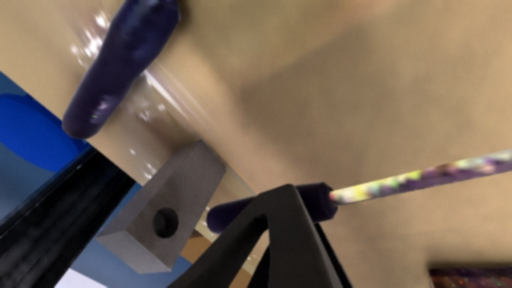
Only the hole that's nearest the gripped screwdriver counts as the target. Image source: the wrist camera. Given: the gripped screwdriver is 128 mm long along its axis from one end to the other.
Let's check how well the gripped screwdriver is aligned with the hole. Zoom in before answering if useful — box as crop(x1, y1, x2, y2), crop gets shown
crop(120, 158, 250, 288)
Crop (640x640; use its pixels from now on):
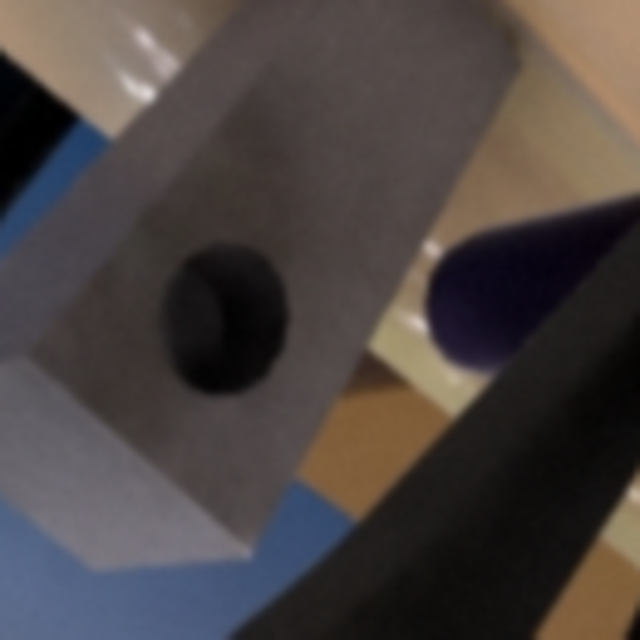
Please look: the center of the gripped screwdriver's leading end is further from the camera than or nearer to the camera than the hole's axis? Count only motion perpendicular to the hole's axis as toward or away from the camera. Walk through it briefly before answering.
Leading end at x=467, y=306, hole at x=227, y=317
Gap along the axis ≈ 30.6 mm
Pushed straight in, it lands at x=255, y=353
Its miss has a component of 23.9 px further from the camera
Scale that way ≈ 8.35 px/mm
Offset = 23.9 / 8.35 = 2.9 mm
=> Further
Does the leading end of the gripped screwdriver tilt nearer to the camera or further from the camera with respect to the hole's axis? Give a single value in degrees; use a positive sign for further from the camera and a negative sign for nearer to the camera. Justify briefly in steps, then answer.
If it were straight, the gripped screwdriver would be seen about 47° from end-on
It's seen about 42° from end-on
Its rear end leans 47 - 42 = 5° nearer to the camera, so its leading end points further from the camera
=> +5
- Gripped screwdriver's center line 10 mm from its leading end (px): x=543, y=291
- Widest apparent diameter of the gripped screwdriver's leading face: 133 px
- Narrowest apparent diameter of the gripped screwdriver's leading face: 97 px
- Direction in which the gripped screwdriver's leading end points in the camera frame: [-0.77, 0.32, 0.55]
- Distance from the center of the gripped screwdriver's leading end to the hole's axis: 5.1 mm
